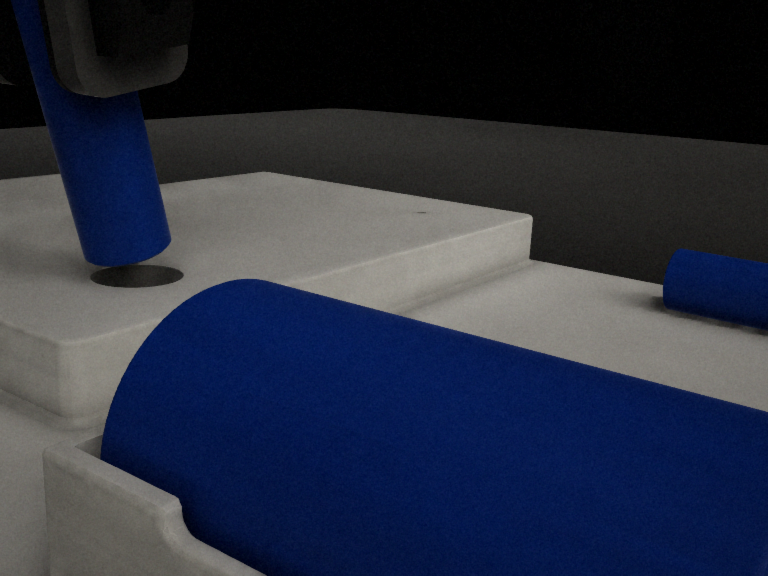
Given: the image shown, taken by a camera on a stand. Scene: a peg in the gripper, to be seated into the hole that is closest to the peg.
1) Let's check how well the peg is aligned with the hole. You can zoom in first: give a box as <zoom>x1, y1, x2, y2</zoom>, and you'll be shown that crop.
<zoom>0, 60, 270, 330</zoom>
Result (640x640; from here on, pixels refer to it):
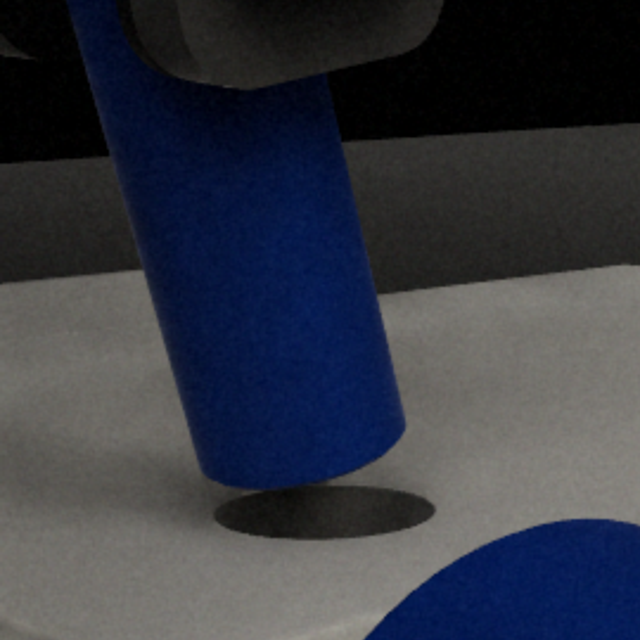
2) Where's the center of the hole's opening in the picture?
x=325, y=510
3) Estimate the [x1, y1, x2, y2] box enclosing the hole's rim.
[214, 484, 432, 538]
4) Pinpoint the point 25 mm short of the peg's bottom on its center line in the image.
x=225, y=138
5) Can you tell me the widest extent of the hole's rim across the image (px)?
219 px
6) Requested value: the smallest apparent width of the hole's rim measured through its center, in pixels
54 px
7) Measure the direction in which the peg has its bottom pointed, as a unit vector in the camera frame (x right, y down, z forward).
[0.10, 0.88, 0.46]
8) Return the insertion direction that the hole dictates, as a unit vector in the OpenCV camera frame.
[-0.04, 0.96, 0.27]
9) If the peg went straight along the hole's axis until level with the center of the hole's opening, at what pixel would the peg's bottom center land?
x=307, y=512
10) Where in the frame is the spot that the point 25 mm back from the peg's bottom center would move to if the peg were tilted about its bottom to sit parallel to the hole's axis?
x=293, y=124
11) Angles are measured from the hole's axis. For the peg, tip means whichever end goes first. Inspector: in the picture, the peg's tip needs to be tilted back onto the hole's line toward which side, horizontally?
Left
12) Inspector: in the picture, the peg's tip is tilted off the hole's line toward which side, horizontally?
Right
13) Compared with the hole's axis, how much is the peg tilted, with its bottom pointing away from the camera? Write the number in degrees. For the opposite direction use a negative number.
10
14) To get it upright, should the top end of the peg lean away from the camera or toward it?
away
